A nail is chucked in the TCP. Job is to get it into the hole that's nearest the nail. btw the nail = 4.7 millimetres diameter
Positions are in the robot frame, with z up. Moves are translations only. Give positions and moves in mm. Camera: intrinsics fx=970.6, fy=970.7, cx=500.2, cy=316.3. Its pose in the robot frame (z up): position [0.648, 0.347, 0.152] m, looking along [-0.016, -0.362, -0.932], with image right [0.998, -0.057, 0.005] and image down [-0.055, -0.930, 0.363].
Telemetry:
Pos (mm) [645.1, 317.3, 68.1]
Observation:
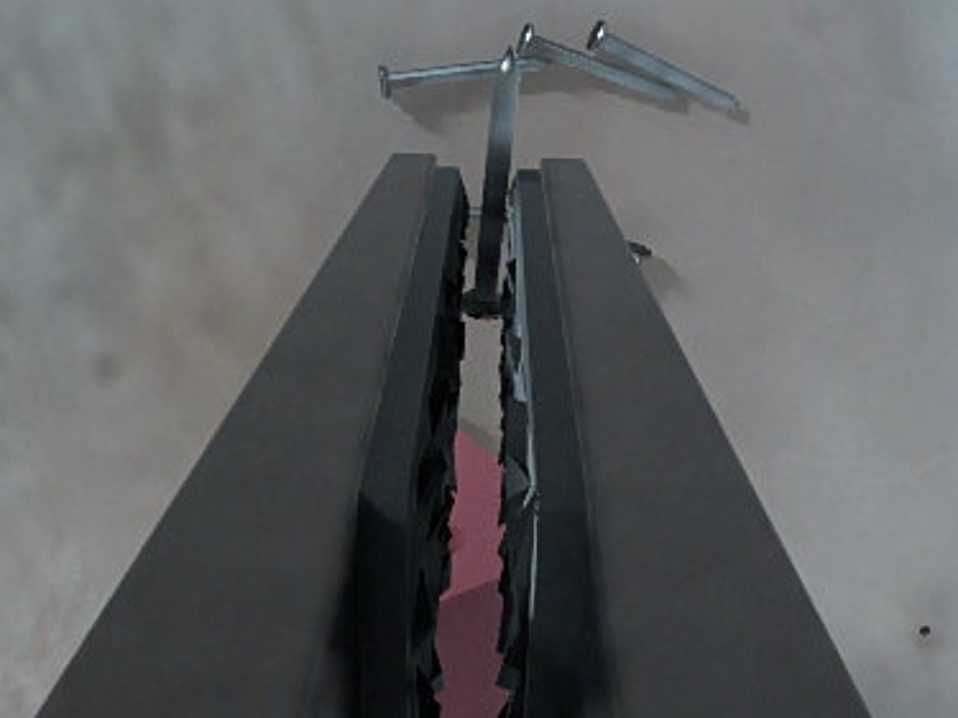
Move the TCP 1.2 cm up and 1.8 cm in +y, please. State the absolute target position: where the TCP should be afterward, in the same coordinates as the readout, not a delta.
[645.1, 335.3, 80.1]
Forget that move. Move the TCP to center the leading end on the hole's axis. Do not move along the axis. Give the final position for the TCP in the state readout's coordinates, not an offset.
[639.8, 317.5, 58.2]
